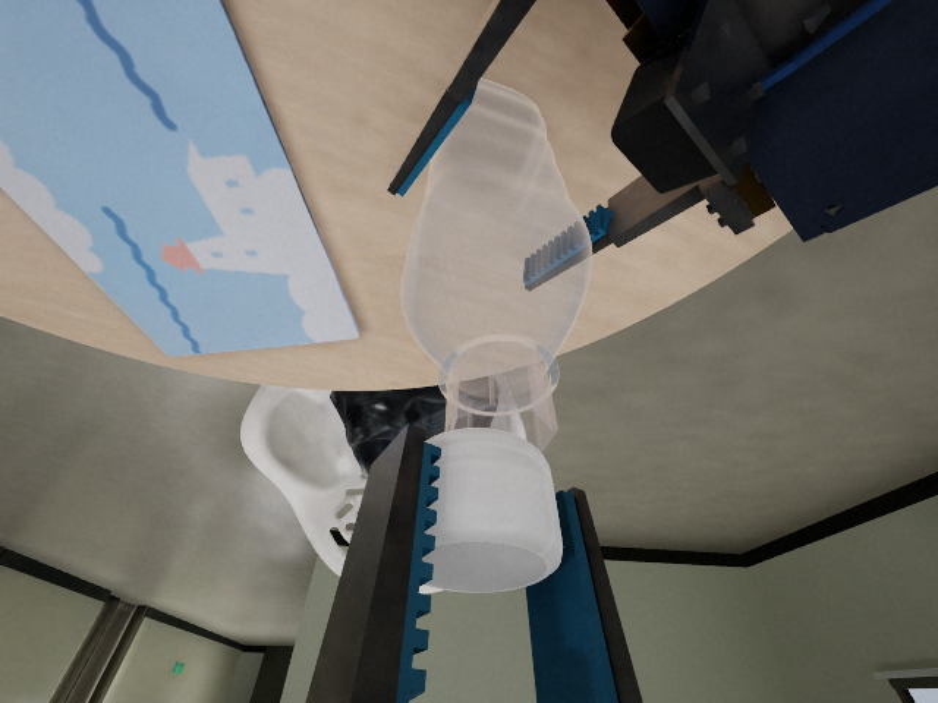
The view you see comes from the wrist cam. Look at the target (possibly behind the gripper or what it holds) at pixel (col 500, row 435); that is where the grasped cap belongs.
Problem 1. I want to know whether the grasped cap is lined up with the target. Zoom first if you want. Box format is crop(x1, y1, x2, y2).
crop(350, 330, 650, 630)
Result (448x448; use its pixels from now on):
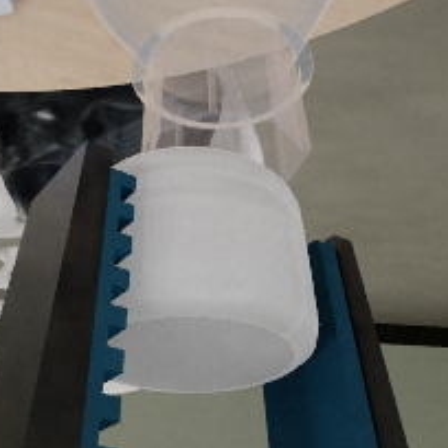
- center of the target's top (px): (224, 158)
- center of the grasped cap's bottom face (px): (188, 203)
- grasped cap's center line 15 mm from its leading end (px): (189, 303)
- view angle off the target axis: 59 degrees
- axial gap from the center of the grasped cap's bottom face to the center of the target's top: 7.4 mm
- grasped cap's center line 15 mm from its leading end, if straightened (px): (189, 306)
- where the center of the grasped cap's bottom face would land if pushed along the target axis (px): (188, 160)
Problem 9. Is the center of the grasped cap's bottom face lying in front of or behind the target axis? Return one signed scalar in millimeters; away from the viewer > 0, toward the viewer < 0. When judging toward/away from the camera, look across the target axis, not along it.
+0.5
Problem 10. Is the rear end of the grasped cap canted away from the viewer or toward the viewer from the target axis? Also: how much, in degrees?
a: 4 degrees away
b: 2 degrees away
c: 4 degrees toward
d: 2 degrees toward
c
